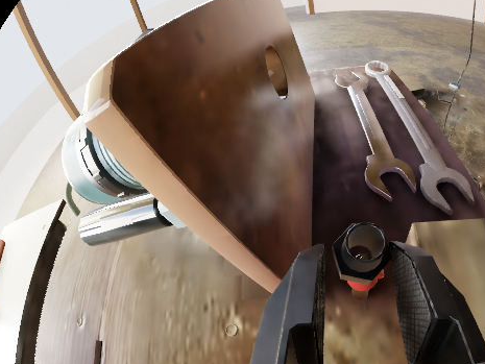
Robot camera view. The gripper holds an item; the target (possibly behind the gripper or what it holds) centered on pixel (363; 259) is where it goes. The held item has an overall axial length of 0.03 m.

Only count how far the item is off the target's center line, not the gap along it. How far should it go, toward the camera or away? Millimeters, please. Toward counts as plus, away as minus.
-5 mm
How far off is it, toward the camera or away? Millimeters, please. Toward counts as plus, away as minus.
+5 mm
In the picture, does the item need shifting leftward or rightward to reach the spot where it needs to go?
It needs shifting rightward.
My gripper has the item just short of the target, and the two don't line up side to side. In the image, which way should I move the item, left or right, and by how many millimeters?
Right, 2 mm
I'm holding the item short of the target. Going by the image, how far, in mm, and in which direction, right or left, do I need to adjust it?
2 mm, right
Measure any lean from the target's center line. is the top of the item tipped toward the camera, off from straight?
yes
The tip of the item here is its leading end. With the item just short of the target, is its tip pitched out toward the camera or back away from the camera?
Back away from the camera
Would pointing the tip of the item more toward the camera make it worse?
No
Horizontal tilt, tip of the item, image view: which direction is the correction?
Right
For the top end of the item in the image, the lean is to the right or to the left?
right
